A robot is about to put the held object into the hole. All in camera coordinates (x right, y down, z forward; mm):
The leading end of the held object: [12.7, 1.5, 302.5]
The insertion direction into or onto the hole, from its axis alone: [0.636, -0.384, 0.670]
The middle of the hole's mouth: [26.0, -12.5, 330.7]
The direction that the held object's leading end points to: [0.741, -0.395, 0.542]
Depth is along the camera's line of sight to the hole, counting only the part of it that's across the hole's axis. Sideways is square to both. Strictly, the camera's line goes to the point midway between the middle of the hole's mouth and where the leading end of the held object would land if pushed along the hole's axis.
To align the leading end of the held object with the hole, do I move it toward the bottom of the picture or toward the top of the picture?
up
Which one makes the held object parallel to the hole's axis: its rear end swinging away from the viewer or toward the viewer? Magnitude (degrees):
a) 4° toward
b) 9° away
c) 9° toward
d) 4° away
c
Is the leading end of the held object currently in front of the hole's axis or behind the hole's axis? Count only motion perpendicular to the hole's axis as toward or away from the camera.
in front
